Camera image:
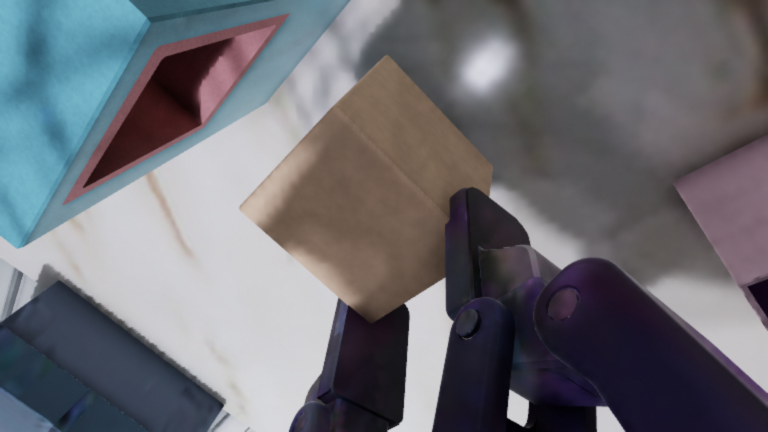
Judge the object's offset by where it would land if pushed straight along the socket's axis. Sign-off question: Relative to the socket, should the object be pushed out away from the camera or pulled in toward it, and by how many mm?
In toward the camera, 4.2 mm
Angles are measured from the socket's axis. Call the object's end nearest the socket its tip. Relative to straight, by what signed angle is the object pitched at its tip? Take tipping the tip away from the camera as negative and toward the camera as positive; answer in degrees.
+2°
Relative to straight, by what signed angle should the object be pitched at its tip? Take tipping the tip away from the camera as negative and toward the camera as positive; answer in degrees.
-2°
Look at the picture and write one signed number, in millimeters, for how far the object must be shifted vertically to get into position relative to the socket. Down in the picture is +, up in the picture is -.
+19.0 mm
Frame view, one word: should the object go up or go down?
down
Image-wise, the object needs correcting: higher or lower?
Lower
